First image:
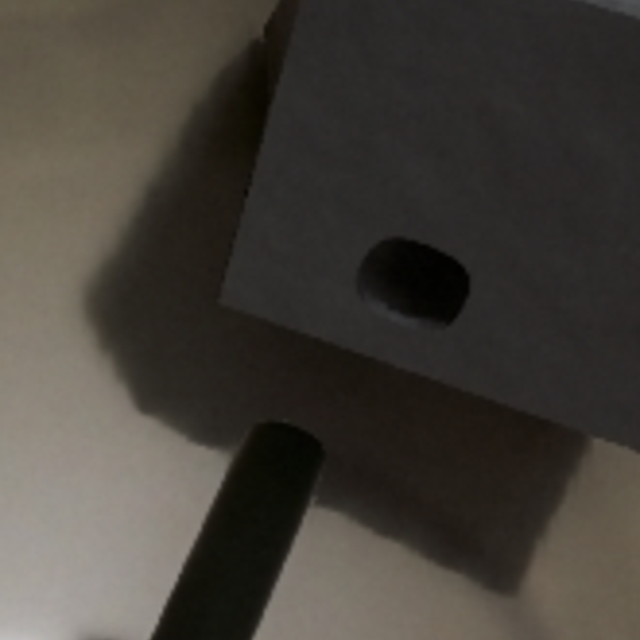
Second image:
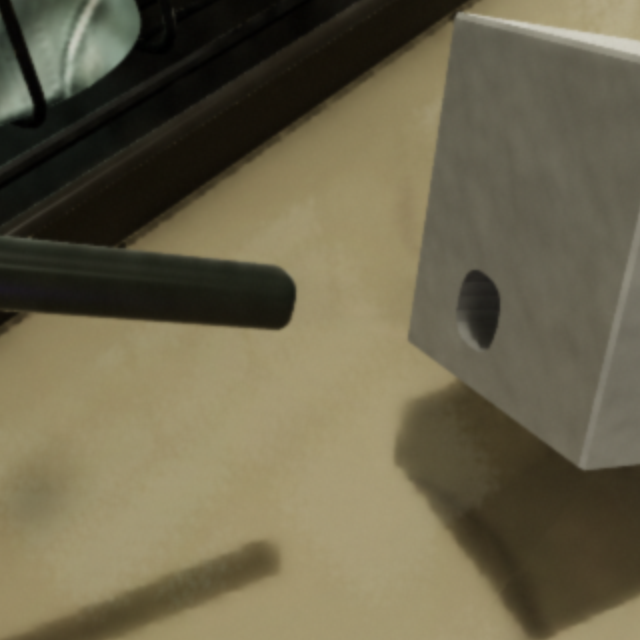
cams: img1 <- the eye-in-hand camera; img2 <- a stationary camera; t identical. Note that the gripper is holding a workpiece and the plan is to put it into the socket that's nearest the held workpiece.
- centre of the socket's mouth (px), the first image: (412, 285)
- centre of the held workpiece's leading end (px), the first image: (285, 448)
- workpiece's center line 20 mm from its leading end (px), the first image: (221, 593)
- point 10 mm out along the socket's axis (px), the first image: (382, 351)
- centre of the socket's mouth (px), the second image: (477, 311)
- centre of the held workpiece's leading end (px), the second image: (286, 298)
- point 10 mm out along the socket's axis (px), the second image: (413, 311)
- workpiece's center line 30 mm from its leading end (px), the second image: (39, 277)
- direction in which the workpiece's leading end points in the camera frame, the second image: [0.82, -0.04, 0.57]
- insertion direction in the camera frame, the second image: [0.85, -0.11, 0.51]
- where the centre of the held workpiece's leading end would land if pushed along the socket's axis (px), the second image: (462, 298)
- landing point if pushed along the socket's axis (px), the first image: (370, 267)

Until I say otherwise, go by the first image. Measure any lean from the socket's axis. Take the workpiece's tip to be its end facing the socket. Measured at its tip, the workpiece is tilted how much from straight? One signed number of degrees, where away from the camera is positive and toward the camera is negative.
+6°

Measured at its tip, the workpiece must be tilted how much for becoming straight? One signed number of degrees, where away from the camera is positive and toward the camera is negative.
-6°

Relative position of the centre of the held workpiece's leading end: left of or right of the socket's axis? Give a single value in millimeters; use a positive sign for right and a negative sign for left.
-4
